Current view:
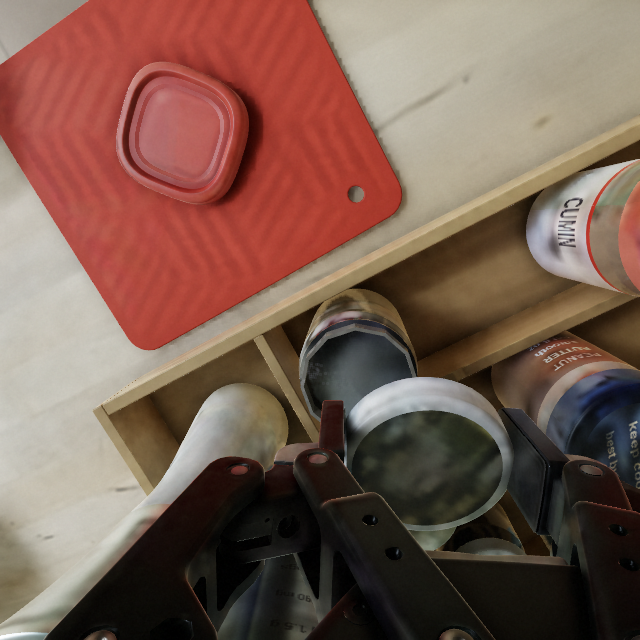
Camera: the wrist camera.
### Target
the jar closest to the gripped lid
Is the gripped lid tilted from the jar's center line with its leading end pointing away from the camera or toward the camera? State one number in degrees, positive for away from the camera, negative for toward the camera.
-14

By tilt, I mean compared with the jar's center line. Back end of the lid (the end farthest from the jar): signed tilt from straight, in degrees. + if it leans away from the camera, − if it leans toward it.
14°

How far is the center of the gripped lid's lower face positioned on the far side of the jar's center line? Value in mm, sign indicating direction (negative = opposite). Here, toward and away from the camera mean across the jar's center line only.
10.3

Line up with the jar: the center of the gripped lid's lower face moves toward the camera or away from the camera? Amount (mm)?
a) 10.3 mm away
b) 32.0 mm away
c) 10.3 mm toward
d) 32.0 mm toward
c

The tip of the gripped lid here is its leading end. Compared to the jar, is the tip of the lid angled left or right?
Right.
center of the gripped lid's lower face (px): (420, 445)
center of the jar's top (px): (358, 384)
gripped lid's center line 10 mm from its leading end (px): (424, 467)
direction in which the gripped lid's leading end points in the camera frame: [0.07, -0.43, 0.90]
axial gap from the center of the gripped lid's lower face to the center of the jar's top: 40.8 mm
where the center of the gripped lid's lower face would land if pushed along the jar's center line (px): (407, 400)
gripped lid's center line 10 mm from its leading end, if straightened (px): (425, 460)
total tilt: 14°
